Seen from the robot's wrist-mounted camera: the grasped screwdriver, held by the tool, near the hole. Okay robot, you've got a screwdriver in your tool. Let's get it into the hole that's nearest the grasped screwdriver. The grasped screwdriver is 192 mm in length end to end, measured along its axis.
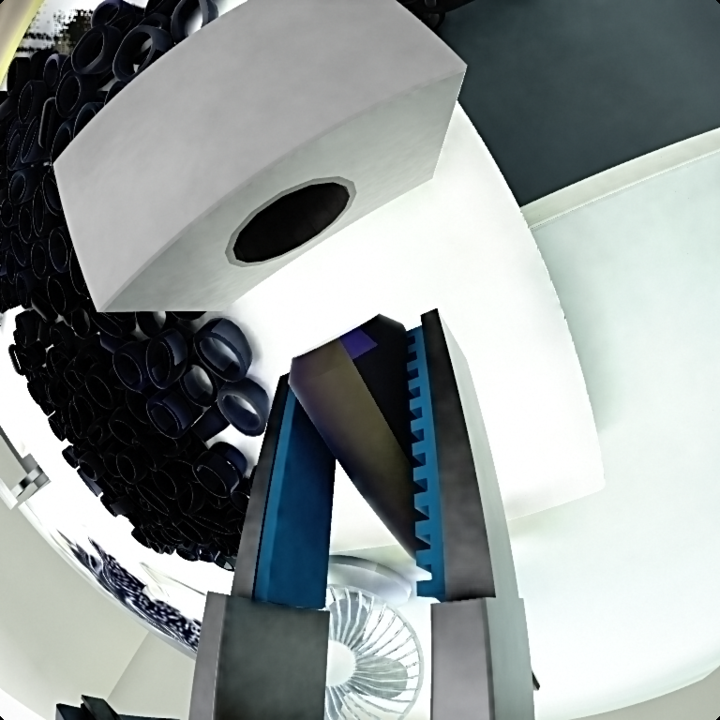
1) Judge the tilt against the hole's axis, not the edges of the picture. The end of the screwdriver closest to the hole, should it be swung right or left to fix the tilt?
It should be swung left.
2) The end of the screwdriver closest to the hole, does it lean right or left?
It leans right.
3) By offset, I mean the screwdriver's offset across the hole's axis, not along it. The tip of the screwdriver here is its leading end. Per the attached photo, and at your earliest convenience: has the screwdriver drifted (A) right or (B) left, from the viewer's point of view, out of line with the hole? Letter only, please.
B
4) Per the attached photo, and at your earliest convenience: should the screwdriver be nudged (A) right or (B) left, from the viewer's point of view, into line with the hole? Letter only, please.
A
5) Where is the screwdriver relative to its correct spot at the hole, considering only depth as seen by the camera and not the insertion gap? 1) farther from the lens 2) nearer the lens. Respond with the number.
2
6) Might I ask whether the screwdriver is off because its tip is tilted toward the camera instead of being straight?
Yes
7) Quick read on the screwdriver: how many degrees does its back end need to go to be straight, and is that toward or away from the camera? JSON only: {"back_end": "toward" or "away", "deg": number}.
{"back_end": "toward", "deg": 5.1}
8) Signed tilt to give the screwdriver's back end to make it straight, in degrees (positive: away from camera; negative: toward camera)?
-5.1°
